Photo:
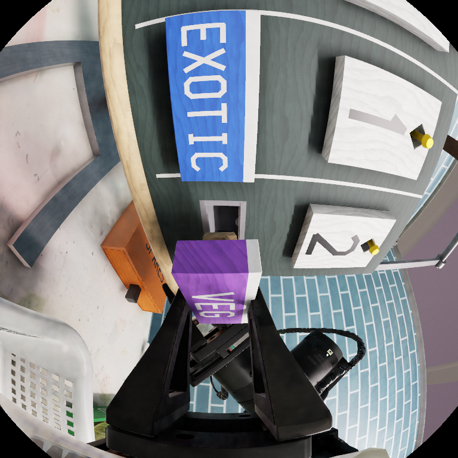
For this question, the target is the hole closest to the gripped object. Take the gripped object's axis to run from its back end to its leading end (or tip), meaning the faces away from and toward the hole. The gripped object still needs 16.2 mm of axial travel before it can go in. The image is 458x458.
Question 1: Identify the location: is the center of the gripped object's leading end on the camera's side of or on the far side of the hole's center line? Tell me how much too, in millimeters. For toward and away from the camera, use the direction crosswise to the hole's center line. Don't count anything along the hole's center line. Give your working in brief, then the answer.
Leading end at [221, 251], hole at [223, 231]
Gap along the axis ≈ 16.2 mm
Pushed straight in, it lands at [223, 233]
Its miss has a component of 2.0 px away from the camera
Scale that way ≈ 1.06 px/mm
Offset = 2.0 / 1.06 = 1.9 mm
Answer: Far side, 1.9 mm

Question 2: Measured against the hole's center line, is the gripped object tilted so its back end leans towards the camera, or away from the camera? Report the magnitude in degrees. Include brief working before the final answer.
If it were straight, the gripped object would be seen about 50° from end-on
It's seen about 55° from end-on
Its back end leans 55 - 50 = 5° away from the camera, so its leading end points towards the camera
Answer: Away, 5°

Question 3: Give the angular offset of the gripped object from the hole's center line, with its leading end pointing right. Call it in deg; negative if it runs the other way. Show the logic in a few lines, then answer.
Leading end at [221, 251]
30 mm back along its center line: [221, 296]
If it were straight, that would be at [216, 294]
The difference has a component of 4.7 px right
At about 1.88 px/mm, that's 4.7 / 1.88 = 2.5 mm
Its back end leans asin(2.5 / 30) = 5° that way, so its leading end points left
Answer: -5

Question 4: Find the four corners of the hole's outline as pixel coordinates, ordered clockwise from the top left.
[206, 205], [239, 206], [238, 252], [211, 250]

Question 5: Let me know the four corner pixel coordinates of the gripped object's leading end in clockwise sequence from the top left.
[205, 231], [234, 230], [234, 266], [211, 267]
